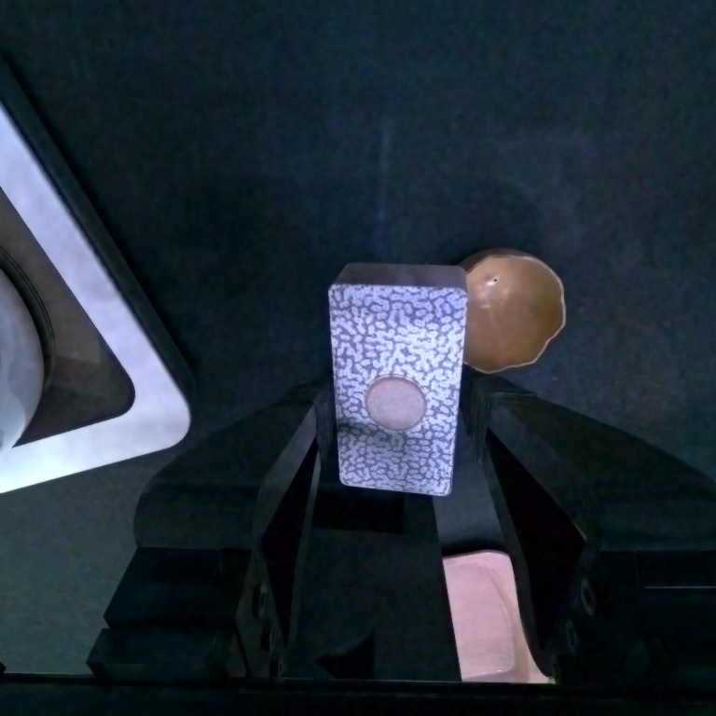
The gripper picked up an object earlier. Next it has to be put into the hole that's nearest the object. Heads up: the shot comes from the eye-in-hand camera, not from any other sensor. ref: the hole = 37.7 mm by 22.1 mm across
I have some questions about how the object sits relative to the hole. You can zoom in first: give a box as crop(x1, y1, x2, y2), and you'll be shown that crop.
crop(250, 200, 650, 600)
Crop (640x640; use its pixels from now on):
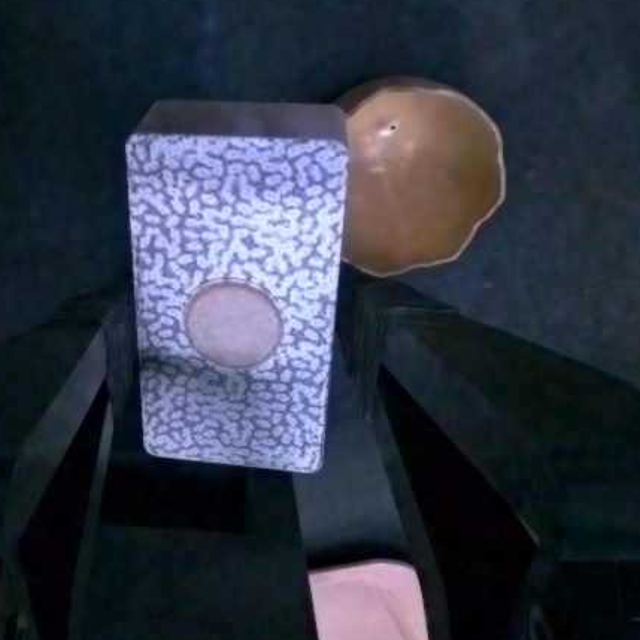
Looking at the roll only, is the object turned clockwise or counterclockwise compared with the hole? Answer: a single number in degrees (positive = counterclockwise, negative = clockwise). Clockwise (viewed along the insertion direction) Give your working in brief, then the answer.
Across its leading end, its midline runs from [155, 423] to [319, 440]
Matched to the hole, that would run from [153, 432] to [318, 431]
So it's rolled about 9° clockwise
So: -9
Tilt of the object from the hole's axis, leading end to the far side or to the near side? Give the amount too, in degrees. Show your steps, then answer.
If it were straight, the object would be seen about 48° from end-on
It's seen about 48° from end-on
Its rear end leans 48 - 48 = 0°
So: 0 degrees
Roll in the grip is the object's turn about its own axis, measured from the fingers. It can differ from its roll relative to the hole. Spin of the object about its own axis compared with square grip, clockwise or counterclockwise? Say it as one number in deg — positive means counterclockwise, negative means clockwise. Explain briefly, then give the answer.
Across its leading end, its midline runs from [155, 423] to [319, 440]
Square in the fingers, that would run from [153, 430] to [318, 432]
So it's rolled about 8° clockwise
So: -8
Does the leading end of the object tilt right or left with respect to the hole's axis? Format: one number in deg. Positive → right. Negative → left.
6
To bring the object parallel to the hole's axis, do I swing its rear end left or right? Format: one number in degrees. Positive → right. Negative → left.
6
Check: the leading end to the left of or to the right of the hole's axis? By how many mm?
12.2 mm right
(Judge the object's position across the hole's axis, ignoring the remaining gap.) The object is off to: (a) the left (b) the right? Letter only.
b
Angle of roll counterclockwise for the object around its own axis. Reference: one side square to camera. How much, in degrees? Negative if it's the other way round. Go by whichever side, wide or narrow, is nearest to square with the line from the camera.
-5
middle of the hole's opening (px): [173, 489]
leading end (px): [235, 431]
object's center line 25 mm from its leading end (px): [237, 336]
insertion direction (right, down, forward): [-0.07, 0.87, 0.49]
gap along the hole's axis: 20.0 mm
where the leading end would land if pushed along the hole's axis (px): [226, 496]
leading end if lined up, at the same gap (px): [180, 424]
